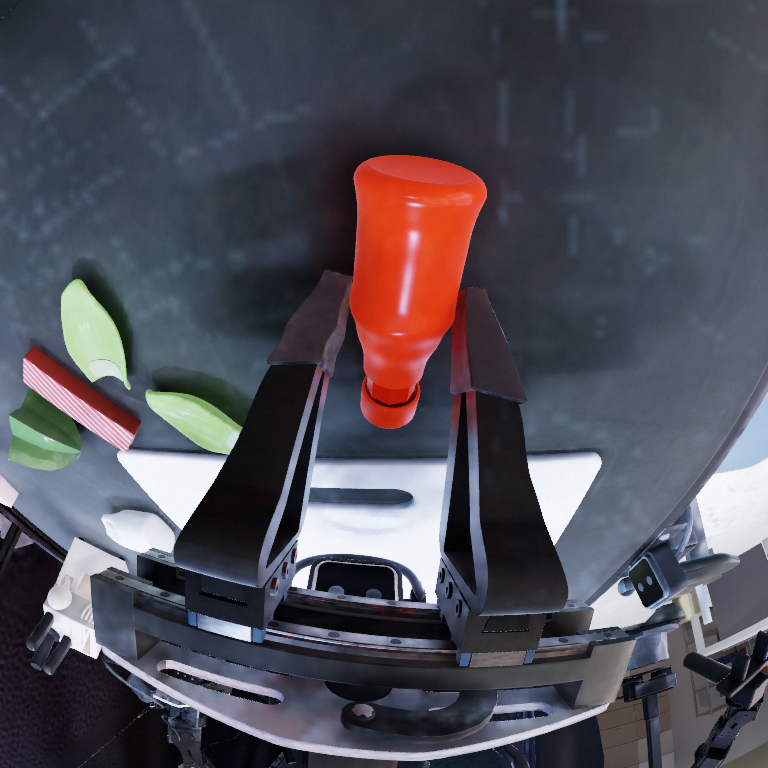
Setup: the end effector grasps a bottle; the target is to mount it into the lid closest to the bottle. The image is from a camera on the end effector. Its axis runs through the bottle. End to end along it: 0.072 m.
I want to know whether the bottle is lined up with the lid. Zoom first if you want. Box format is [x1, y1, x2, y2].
[330, 230, 550, 450]
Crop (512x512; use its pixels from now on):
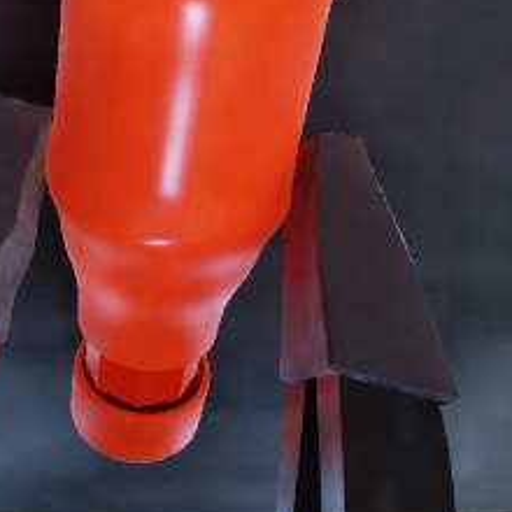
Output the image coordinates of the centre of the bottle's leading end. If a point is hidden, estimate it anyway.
[141, 365]
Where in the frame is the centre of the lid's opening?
[143, 364]
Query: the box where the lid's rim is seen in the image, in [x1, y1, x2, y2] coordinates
[85, 320, 200, 411]
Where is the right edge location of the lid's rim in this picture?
[201, 374]
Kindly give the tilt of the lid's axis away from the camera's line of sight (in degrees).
40°
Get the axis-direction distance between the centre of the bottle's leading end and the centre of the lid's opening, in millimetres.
4 mm
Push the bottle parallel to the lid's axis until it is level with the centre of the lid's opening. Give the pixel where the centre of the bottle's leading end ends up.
[138, 382]
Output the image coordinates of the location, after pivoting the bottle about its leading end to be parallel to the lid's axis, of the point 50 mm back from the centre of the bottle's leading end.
[193, 60]
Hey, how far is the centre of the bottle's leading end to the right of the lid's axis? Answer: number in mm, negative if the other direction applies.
0
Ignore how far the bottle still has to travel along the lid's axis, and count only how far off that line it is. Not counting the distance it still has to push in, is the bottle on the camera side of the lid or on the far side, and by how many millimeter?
On the camera side, 4 mm.
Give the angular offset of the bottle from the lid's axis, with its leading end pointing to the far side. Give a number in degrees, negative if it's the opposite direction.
-3
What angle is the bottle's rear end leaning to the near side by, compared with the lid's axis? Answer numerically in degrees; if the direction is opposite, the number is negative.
-3
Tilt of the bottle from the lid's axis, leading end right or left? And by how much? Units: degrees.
Right, 1°
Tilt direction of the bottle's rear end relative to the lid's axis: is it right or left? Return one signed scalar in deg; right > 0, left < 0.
-1
